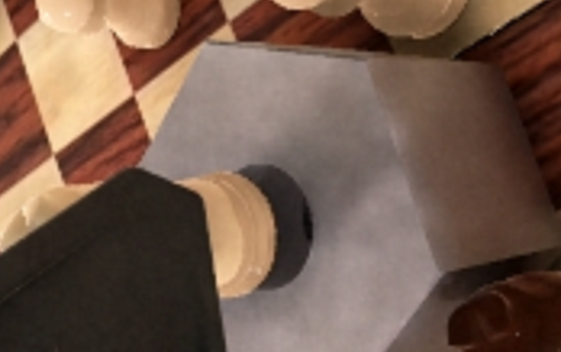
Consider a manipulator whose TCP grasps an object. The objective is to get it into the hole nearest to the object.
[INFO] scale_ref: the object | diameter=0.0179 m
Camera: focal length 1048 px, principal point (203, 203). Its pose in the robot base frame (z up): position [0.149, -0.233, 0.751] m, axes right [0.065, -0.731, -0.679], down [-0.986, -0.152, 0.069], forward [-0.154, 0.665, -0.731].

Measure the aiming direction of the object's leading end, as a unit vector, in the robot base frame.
[0.00, -0.02, -1.00]
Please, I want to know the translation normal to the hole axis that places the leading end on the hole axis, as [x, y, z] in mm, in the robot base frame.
[0.9, -1.6, 0.0]
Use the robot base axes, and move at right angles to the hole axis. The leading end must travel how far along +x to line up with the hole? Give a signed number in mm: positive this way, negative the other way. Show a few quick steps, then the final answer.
Move down in the image ≈ -0.4 mm, along [-0.96, -0.27, 0.00]
Move farther from the camera ≈ -1.8 mm, along [-0.27, 0.96, 0.00]
x: -0.4 × -0.96 + -1.8 × -0.27 = 0.9 mm
Final answer: +0.9
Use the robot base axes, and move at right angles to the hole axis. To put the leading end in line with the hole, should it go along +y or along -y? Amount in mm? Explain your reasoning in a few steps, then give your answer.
Move down in the image ≈ -0.4 mm, along [-0.96, -0.27, 0.00]
Move farther from the camera ≈ -1.8 mm, along [-0.27, 0.96, 0.00]
y: -0.4 × -0.27 + -1.8 × 0.96 = -1.6 mm
Final answer: -y, 1.6 mm
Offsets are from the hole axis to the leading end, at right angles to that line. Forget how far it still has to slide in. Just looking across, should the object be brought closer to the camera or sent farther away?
closer
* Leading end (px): (230, 233)
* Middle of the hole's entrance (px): (261, 226)
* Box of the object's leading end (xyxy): [186, 172, 278, 295]
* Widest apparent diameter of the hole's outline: 127 px
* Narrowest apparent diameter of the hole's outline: 97 px
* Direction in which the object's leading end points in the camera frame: [0.69, -0.06, 0.72]
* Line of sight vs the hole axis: 40°
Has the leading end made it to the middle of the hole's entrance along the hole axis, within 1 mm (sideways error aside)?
No
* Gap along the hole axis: 4.9 mm
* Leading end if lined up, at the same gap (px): (239, 229)
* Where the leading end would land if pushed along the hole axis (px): (252, 230)
